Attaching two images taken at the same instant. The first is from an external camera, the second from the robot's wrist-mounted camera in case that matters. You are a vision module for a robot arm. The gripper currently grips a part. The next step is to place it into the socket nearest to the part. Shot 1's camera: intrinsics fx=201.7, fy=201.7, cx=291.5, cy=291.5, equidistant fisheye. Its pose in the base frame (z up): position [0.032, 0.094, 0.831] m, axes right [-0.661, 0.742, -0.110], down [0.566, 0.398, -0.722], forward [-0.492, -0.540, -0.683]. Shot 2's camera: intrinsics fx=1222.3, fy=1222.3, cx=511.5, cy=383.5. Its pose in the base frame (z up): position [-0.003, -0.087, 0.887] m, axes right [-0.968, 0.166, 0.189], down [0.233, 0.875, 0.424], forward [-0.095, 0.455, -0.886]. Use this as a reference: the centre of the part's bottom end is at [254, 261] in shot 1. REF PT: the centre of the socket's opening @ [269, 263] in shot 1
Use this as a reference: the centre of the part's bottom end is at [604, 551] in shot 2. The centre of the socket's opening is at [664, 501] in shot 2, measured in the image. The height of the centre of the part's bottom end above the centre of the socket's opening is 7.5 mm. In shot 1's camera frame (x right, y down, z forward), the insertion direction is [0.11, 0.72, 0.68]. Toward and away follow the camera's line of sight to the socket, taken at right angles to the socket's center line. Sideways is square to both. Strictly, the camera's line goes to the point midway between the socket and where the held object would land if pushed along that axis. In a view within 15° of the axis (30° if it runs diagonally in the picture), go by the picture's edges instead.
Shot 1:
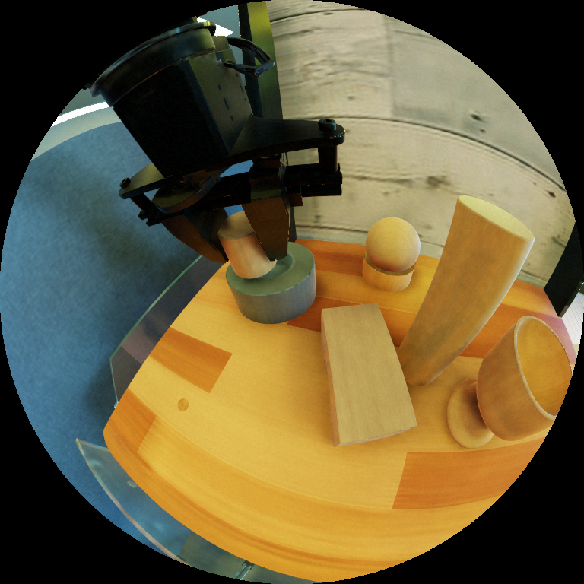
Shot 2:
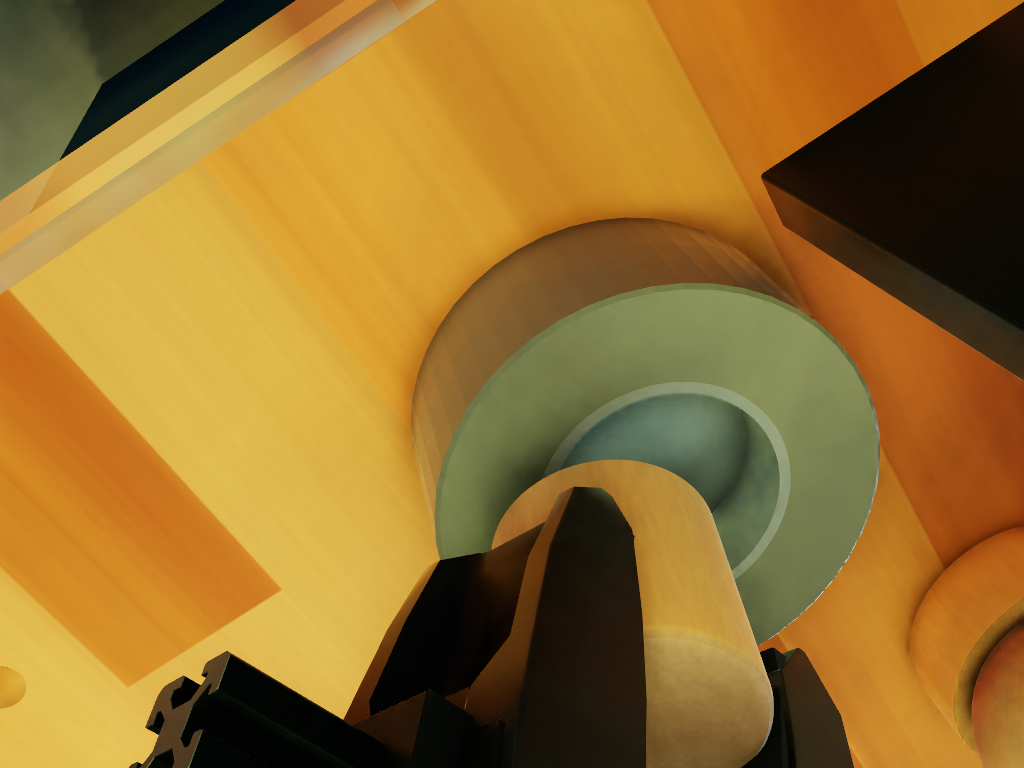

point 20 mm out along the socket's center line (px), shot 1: [263, 237]
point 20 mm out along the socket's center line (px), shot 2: [715, 588]
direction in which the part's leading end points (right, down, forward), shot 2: [-0.08, -0.53, 0.84]
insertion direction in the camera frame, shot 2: [-0.19, -0.42, 0.89]
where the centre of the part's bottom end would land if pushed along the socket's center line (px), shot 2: [589, 520]
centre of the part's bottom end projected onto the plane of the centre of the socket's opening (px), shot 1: [257, 270]
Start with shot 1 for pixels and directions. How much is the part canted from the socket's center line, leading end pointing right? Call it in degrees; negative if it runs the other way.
3
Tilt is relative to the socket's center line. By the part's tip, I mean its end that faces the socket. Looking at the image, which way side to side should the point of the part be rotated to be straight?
Left
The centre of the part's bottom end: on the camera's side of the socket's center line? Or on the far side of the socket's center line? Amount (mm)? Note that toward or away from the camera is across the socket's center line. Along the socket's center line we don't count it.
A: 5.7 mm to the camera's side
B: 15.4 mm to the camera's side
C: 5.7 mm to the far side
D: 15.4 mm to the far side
A
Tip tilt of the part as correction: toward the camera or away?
As correction, the tip should be tilted 9° toward the camera.
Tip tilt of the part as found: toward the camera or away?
As found, the tip is tilted 9° away from the camera.
